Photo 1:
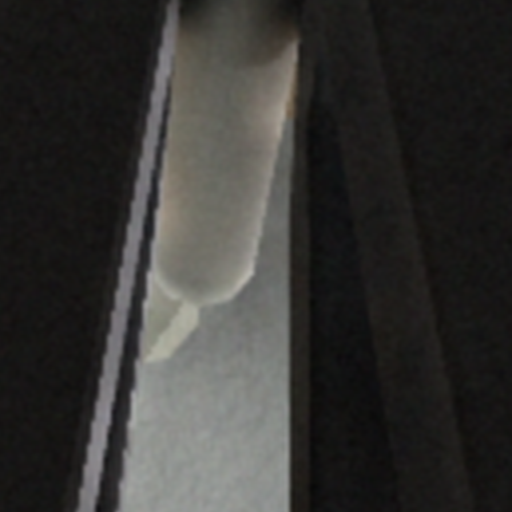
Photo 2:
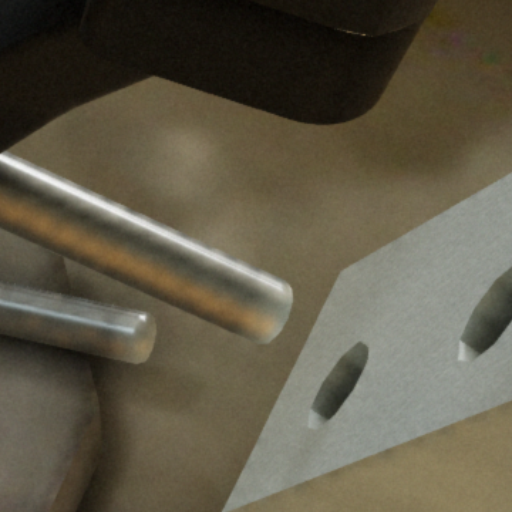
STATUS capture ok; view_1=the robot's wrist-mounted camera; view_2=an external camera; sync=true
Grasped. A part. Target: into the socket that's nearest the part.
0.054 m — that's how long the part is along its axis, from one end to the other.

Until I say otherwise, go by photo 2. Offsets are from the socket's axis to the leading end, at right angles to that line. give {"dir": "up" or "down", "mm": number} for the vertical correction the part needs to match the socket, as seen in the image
{"dir": "down", "mm": 2.7}
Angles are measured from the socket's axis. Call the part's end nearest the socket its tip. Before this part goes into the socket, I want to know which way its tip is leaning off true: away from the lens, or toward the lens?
Away from the lens
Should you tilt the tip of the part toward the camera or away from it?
toward
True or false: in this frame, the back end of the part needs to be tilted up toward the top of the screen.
True
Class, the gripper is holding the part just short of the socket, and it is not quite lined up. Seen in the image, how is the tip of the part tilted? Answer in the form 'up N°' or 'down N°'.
up 8°
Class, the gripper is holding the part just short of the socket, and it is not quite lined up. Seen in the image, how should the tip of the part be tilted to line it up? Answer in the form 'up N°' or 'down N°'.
down 8°
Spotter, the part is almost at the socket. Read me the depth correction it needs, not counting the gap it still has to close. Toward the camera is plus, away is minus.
+2.1 mm
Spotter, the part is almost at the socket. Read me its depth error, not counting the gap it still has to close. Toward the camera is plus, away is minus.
-2.1 mm
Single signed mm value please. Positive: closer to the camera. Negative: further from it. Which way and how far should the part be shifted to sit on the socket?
2.1
